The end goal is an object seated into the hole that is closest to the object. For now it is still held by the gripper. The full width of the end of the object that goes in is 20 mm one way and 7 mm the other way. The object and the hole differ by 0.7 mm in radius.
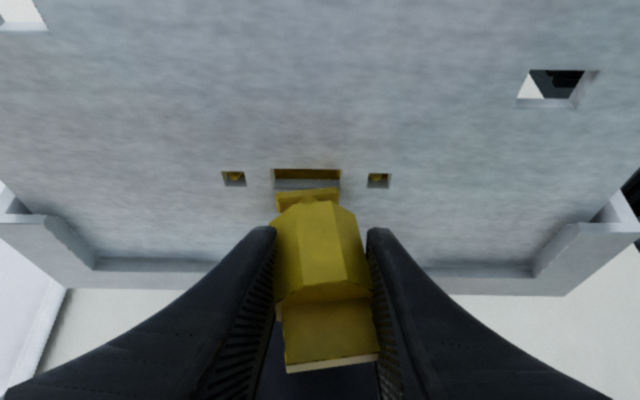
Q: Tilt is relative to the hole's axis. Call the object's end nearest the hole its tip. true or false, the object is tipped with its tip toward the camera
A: false

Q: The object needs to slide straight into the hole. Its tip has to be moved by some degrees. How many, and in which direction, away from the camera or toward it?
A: 2 degrees, toward the camera.

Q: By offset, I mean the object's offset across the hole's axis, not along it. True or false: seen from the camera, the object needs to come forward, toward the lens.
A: True

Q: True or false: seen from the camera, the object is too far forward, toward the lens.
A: False

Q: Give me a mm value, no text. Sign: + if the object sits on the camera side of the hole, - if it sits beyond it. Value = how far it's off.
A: -4

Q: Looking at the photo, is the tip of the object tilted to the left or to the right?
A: To the left.

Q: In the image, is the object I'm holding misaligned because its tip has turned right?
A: No
